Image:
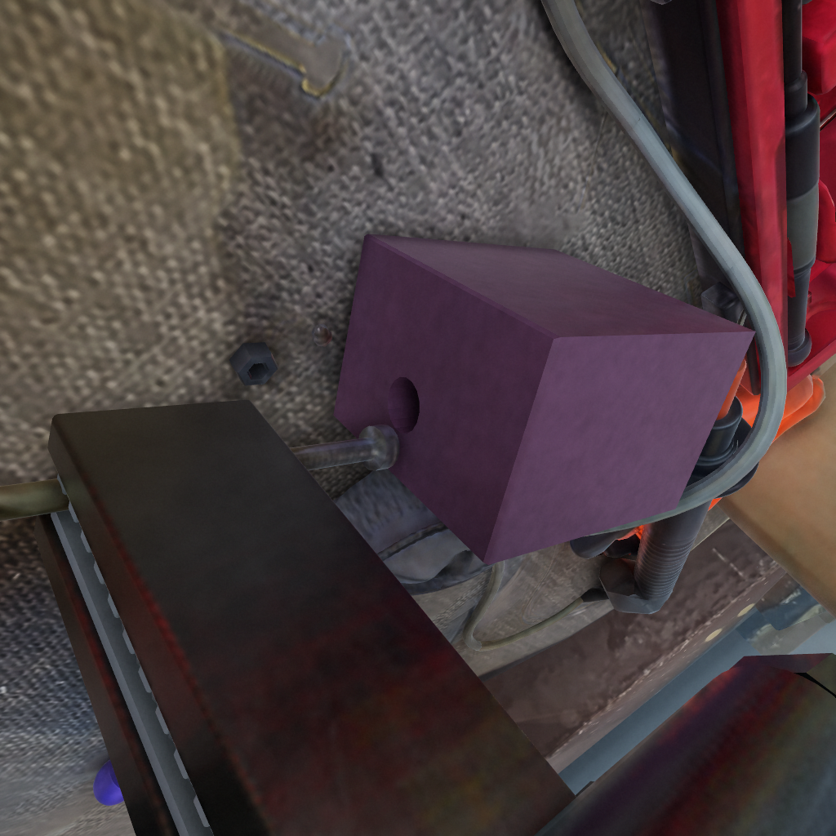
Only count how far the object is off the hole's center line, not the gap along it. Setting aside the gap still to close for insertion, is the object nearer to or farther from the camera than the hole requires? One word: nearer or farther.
farther
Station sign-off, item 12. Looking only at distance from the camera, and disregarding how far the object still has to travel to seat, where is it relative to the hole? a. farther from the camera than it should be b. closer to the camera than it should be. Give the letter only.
a
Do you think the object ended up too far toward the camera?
No
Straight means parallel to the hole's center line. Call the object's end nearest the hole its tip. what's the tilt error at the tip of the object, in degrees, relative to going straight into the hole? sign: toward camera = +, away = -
-8°
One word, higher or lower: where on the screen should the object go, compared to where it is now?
higher
